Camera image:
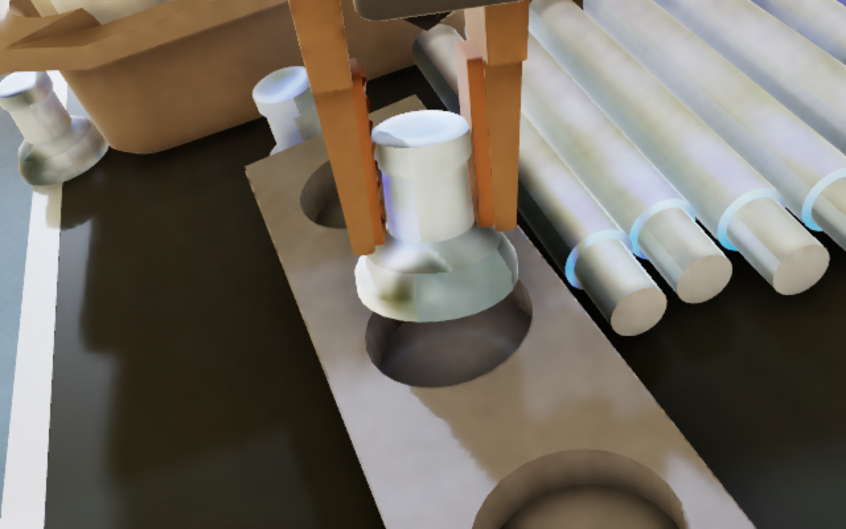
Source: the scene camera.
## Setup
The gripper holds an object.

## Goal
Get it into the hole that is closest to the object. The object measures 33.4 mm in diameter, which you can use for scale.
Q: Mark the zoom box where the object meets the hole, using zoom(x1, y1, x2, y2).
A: zoom(270, 50, 720, 500)
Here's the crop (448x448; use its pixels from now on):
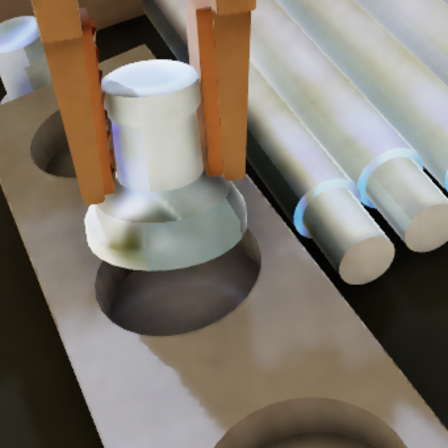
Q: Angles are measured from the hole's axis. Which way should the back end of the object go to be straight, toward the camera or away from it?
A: Toward the camera, by 12°.
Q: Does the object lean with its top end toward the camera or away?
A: away
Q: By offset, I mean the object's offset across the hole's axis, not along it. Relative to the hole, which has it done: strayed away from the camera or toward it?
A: away
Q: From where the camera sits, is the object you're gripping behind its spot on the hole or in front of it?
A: Behind
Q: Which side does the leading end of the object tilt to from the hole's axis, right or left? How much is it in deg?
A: left, 10°
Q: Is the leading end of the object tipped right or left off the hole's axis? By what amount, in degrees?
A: left, 10°
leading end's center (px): [166, 228]
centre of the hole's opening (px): [176, 269]
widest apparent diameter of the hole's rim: 171 px
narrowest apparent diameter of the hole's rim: 119 px
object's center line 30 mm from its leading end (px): [151, 93]
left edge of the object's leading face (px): [87, 241]
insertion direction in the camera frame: [0.25, 0.72, 0.64]
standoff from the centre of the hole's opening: 7.7 mm
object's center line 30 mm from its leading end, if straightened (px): [128, 114]
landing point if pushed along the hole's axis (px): [175, 253]
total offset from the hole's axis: 4.8 mm
